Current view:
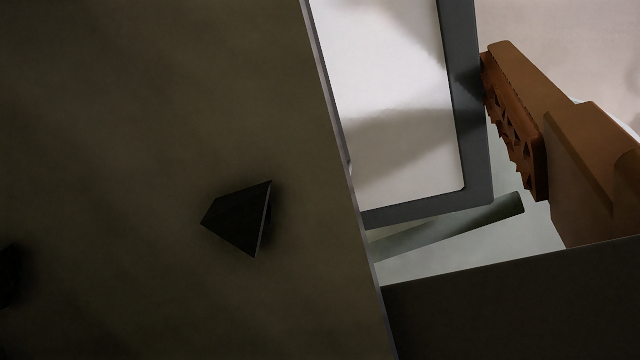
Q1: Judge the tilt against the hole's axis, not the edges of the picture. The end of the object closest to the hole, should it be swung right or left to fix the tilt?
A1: It should be swung right.

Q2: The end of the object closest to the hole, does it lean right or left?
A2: It leans left.

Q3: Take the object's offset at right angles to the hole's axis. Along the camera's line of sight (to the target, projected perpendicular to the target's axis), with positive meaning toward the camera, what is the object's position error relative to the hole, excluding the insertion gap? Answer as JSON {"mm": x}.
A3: {"mm": 1.1}

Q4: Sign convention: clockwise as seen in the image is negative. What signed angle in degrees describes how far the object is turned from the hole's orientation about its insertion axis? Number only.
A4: 3

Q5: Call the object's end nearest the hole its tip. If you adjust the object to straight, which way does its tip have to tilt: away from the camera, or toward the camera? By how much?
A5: Toward the camera, 12 degrees

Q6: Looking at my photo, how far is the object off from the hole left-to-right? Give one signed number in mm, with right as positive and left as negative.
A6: -2.9 mm

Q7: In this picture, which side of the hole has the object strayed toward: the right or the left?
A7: It has strayed toward the left.
